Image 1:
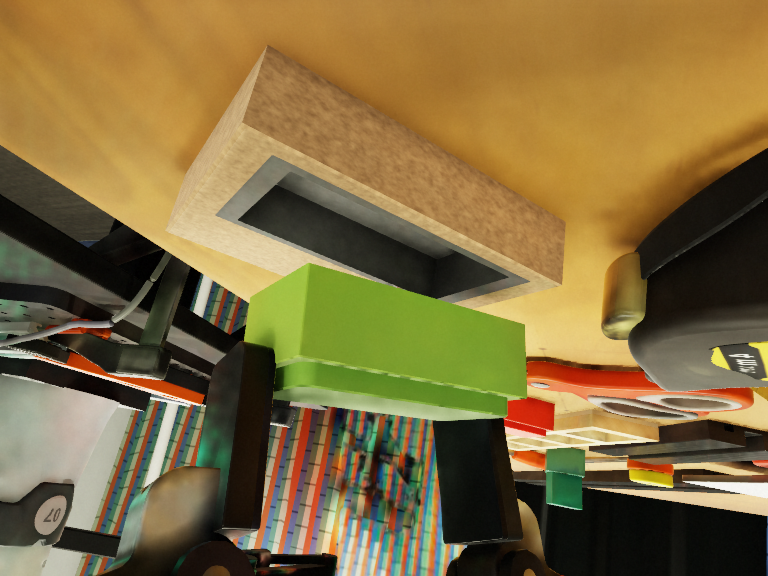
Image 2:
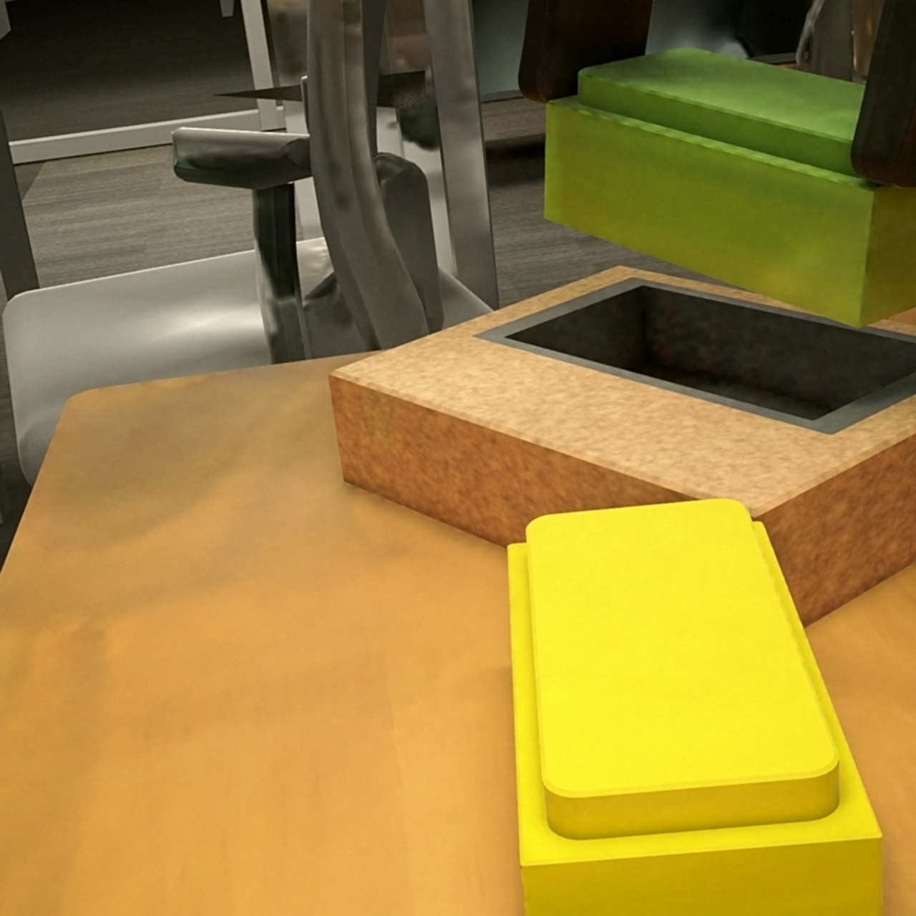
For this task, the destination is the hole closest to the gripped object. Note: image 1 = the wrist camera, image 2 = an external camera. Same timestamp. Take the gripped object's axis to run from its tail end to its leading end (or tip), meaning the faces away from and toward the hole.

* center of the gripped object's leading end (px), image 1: [391, 310]
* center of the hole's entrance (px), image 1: [375, 249]
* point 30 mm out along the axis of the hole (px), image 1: [353, 358]
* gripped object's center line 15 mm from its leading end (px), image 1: [388, 369]
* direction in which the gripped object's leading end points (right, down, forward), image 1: [0.06, -0.94, 0.33]
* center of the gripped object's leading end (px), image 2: [757, 246]
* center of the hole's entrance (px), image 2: [717, 344]
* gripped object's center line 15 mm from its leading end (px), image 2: [765, 151]
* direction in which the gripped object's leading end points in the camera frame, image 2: [0.01, 0.90, 0.44]
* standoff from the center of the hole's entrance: 16.1 mm
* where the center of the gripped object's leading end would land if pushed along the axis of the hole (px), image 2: [761, 345]
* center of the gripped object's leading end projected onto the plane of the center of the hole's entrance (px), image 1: [401, 254]

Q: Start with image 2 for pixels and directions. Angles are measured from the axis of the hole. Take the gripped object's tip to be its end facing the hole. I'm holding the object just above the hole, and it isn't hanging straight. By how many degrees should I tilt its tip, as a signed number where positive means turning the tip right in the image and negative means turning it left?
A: 6°

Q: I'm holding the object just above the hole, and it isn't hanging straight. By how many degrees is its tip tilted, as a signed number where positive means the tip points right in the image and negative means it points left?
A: -6°

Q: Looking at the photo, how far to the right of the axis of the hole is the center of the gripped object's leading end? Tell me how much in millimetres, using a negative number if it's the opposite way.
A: 7.0

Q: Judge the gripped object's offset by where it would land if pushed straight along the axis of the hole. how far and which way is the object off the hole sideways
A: 7.0 mm right

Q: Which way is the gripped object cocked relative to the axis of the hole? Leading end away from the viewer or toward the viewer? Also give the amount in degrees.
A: 3° away

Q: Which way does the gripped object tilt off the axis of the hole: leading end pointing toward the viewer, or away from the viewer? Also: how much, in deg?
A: 3° away

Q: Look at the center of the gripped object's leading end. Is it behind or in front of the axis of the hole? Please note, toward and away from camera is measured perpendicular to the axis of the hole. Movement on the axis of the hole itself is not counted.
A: in front

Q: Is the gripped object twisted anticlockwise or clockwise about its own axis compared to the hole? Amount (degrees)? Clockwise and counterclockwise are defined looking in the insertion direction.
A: 1° clockwise

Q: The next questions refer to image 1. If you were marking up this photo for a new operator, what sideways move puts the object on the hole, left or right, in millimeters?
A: Left, 7.2 mm

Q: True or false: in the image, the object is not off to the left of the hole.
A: True
